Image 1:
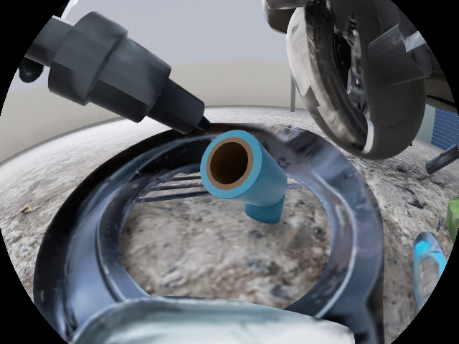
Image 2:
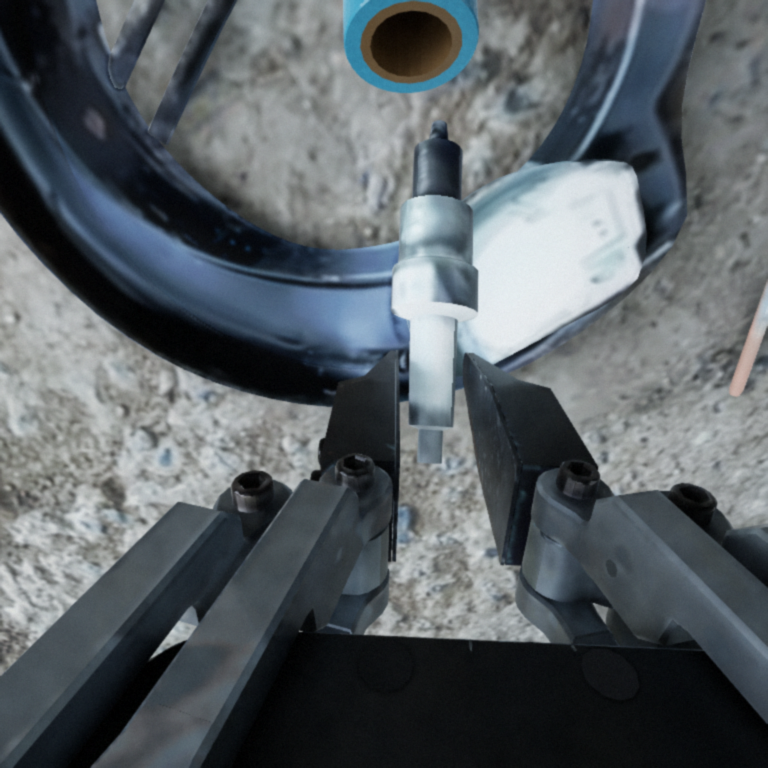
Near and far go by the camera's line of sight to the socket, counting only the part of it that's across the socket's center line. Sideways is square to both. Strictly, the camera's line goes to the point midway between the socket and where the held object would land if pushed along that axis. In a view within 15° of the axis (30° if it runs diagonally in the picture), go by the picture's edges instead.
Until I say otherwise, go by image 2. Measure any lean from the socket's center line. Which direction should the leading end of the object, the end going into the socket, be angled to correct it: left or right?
left
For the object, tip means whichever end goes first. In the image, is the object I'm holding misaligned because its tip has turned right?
Yes
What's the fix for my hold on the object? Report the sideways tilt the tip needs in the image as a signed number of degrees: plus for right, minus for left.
-3.8°
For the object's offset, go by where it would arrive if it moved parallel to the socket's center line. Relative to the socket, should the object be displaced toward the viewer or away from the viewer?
Away from the viewer
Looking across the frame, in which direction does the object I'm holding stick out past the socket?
To the right.
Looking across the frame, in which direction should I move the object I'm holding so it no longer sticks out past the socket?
To the left.
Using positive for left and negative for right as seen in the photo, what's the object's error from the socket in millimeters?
-6.7 mm
